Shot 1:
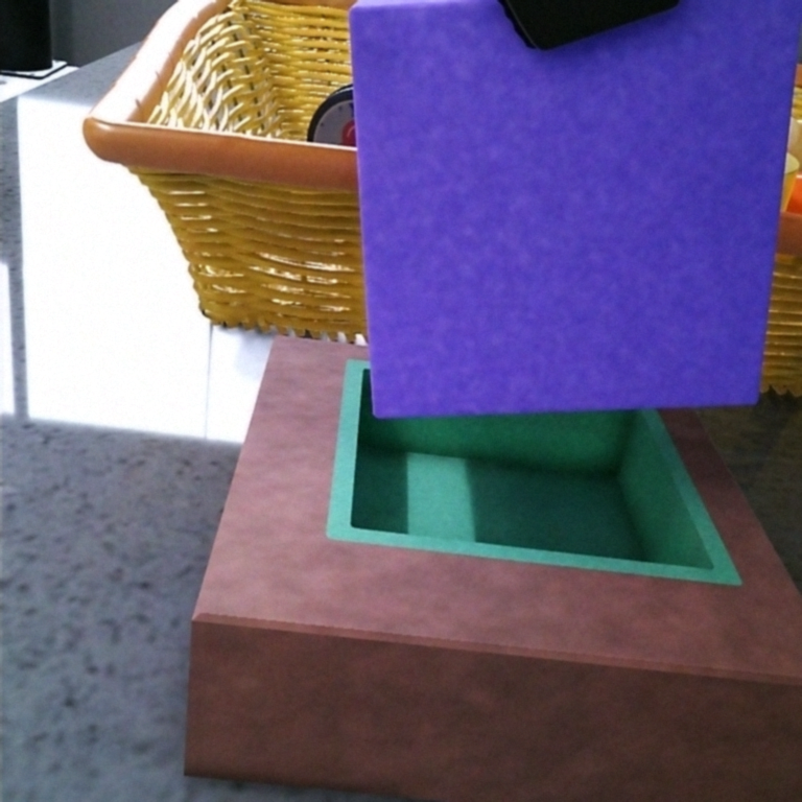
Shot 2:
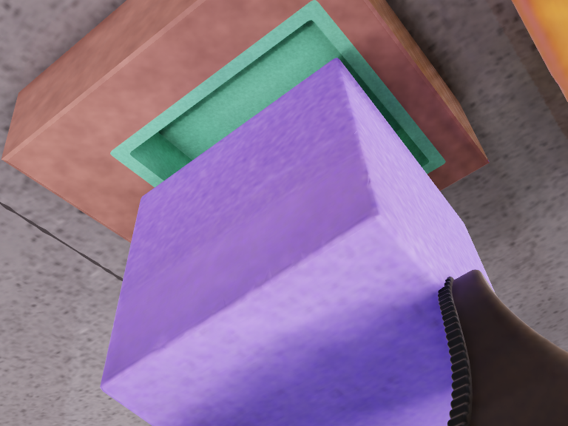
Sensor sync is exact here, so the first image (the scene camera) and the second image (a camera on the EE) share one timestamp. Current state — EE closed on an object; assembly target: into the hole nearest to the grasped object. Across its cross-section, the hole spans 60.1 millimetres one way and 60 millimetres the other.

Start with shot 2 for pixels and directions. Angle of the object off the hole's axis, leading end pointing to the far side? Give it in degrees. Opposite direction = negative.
+10.6

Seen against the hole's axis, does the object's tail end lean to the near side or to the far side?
Near side

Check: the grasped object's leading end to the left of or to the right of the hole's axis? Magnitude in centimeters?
Right, 0.3 cm

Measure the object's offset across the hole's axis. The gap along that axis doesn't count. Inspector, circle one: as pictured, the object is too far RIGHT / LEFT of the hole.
Right

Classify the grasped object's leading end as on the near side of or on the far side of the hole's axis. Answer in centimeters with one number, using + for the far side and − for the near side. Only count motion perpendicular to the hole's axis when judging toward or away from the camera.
0.0

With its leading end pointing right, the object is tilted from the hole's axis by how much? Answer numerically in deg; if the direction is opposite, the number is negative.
+2.4
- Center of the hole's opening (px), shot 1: (515, 455)
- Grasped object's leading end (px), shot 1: (542, 345)
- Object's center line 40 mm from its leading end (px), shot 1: (544, 117)
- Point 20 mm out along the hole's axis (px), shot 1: (536, 359)
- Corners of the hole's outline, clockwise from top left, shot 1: (363, 368), (638, 402), (715, 570), (349, 528)
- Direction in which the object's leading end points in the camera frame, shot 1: [0.05, 0.91, 0.41]
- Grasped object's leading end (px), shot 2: (307, 210)
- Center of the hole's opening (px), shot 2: (285, 157)
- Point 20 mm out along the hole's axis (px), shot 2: (295, 209)
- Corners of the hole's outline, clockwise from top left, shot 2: (127, 153), (311, 18), (431, 161), (267, 259)
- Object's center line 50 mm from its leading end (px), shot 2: (327, 360)
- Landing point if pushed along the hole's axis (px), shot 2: (296, 154)
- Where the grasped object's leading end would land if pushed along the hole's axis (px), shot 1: (519, 448)

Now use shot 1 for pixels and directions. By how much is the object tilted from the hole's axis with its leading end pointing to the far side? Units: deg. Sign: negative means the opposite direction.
-0.7
